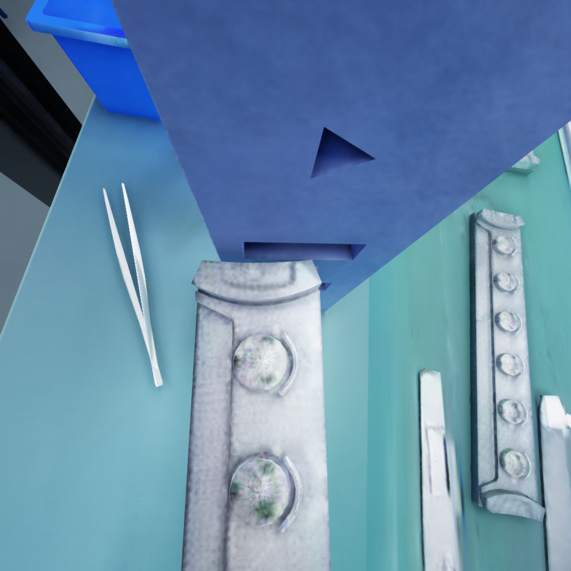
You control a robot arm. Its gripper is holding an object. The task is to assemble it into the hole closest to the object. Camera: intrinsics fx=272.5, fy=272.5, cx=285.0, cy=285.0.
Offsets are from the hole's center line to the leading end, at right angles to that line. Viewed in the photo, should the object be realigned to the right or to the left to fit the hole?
Right

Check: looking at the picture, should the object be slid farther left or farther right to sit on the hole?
Farther right

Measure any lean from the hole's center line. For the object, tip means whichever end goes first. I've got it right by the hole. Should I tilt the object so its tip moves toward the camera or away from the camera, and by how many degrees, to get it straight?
Tip away from the camera, 2.8°
